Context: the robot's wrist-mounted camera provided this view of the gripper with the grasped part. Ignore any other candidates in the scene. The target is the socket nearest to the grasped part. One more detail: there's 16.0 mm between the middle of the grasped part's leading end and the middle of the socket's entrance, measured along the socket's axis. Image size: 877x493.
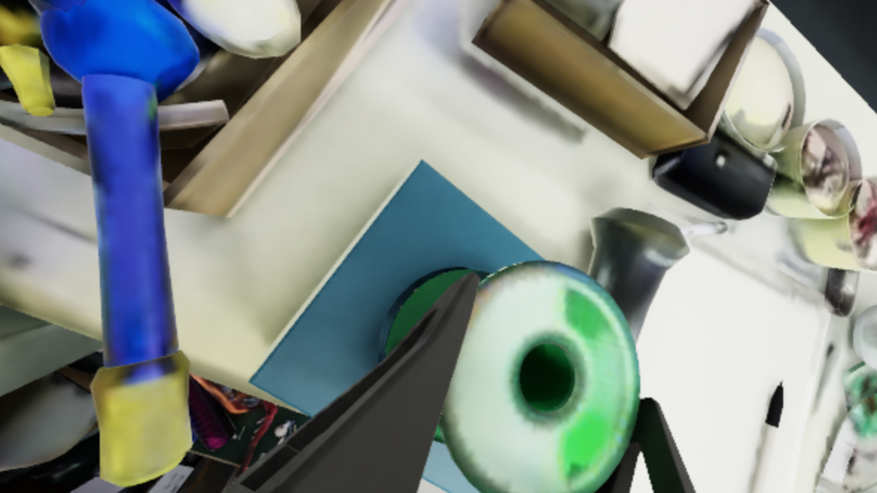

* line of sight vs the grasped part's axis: 22 degrees
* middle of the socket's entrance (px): (456,343)
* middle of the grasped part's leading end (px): (467,352)
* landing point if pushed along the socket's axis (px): (457,343)
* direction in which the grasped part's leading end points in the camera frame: [-0.38, 0.20, 0.90]
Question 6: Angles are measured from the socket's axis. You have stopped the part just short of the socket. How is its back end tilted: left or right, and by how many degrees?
Right, 3°
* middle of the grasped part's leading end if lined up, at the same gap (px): (466,352)
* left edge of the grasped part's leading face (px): (384,362)
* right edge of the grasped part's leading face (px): (538,343)
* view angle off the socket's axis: 23 degrees
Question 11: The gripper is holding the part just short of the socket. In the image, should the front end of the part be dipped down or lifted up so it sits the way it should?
up
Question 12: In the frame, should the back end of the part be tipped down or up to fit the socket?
down
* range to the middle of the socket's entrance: 21.1 cm
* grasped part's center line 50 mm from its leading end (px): (516,367)
